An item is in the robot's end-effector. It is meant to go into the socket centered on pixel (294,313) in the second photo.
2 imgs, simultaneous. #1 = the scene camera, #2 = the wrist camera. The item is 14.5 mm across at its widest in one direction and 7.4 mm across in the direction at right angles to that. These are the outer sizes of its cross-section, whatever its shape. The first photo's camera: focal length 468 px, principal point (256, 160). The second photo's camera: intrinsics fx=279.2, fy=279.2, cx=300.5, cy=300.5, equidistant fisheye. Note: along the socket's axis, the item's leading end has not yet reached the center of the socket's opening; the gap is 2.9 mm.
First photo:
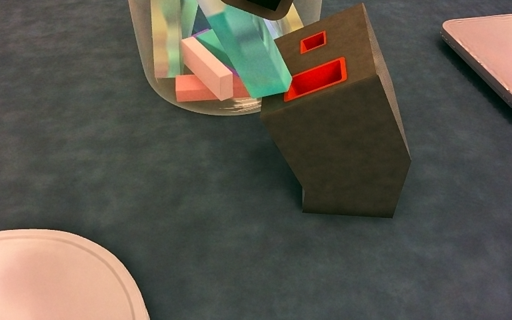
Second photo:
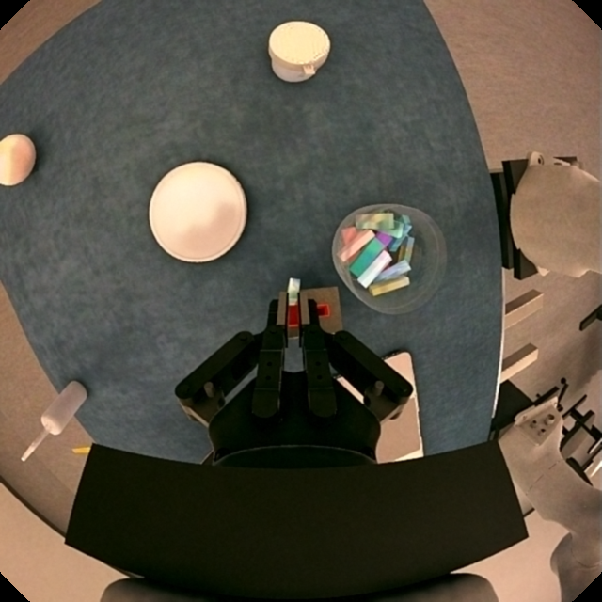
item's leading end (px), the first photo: (272, 89)
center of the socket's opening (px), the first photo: (314, 79)
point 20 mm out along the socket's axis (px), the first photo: (290, 31)
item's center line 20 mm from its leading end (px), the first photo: (247, 42)
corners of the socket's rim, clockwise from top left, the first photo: (288, 79), (340, 59), (342, 79), (288, 99)
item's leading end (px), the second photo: (291, 296)
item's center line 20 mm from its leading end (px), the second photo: (292, 293)
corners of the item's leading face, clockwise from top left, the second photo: (287, 288), (296, 289), (294, 305), (285, 304)
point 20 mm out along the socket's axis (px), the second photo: (295, 310)
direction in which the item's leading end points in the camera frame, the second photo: [-0.09, 0.13, 0.99]
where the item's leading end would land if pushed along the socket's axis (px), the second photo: (290, 297)
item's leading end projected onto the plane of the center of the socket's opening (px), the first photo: (275, 95)
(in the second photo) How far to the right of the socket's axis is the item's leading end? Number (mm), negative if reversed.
-2.9
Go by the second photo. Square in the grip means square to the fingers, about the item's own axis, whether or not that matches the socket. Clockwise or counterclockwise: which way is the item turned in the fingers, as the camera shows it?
clockwise
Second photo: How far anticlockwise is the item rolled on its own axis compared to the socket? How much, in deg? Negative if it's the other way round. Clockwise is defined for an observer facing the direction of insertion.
-12
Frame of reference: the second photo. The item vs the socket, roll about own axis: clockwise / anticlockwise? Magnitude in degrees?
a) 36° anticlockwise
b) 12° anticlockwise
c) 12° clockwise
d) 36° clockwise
c
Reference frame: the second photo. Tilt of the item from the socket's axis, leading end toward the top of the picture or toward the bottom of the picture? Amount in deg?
1° up
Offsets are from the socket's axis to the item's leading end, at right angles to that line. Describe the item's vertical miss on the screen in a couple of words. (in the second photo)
Too far up
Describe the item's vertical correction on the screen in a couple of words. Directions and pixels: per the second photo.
Move it down
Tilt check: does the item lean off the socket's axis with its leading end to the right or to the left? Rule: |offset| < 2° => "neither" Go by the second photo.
neither
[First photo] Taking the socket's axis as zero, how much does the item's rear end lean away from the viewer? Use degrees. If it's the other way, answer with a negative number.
1
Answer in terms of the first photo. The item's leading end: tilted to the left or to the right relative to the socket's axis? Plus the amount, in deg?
1° left
